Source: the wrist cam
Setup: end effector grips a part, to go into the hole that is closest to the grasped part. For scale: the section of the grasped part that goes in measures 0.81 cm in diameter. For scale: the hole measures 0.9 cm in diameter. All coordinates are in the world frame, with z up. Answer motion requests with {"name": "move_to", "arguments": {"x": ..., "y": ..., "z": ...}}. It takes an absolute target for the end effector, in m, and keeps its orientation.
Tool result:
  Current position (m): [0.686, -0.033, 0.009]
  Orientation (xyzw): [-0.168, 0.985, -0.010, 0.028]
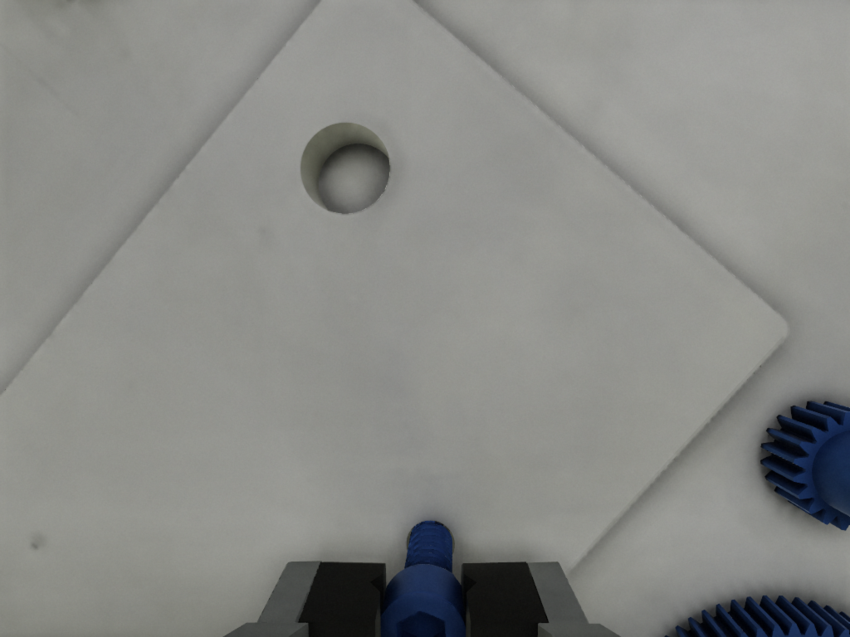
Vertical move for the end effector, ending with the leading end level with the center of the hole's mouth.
{"name": "move_to", "arguments": {"x": 0.686, "y": -0.033, "z": 0.009}}
